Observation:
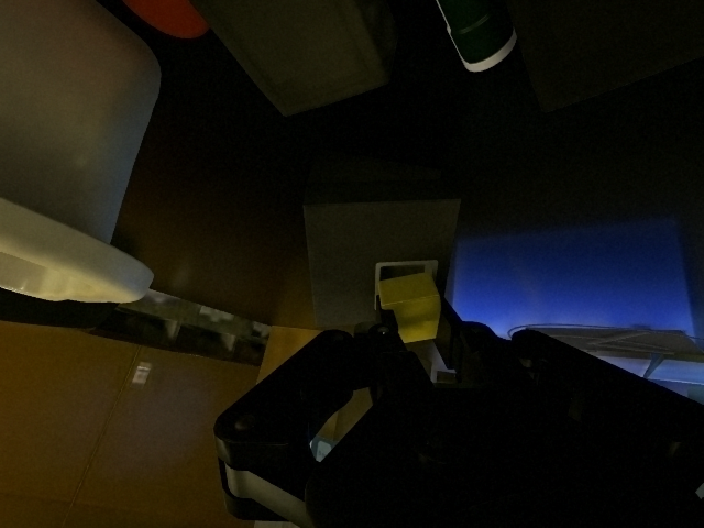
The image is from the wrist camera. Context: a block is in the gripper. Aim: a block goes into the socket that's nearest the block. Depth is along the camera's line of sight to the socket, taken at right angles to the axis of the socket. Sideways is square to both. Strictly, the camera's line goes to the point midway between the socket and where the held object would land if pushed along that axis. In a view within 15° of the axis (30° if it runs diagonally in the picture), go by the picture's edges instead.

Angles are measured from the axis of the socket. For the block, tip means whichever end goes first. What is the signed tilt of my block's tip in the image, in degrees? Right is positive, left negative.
3°

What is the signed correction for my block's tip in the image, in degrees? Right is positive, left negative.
-3°

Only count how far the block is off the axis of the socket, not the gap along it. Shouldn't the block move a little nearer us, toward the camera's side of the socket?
Yes

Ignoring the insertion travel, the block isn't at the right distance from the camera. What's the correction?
Bring it closer to the camera.

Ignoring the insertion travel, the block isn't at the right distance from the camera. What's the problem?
It's too far from the camera.

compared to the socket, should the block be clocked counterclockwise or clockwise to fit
clockwise
